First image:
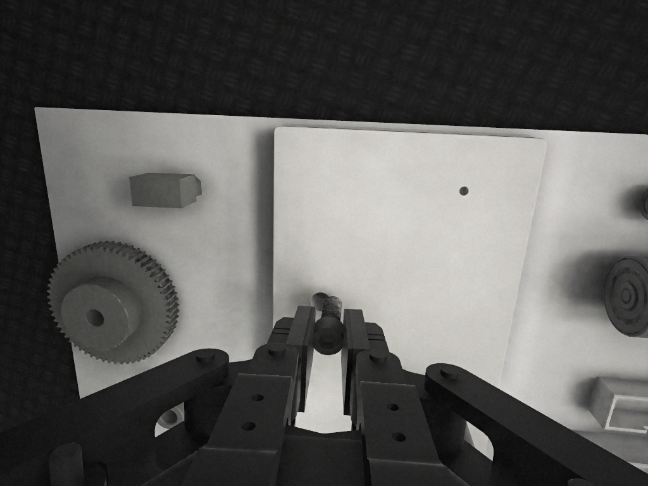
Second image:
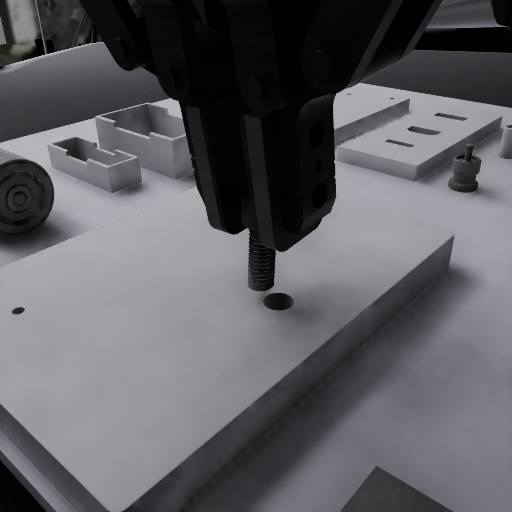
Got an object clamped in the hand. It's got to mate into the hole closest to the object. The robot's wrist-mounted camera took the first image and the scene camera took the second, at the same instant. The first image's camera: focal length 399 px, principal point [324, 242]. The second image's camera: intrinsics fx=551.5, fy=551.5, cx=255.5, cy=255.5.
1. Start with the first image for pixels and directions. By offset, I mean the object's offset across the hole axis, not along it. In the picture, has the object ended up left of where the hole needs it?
No
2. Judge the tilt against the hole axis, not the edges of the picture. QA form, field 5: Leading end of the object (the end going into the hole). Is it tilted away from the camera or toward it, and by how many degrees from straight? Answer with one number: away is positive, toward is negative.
-5°
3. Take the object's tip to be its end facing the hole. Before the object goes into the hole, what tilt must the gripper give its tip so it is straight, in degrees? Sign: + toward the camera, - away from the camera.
-5°
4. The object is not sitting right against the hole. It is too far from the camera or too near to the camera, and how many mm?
Too near to the camera, by 2.3 mm.
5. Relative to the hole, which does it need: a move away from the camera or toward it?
away
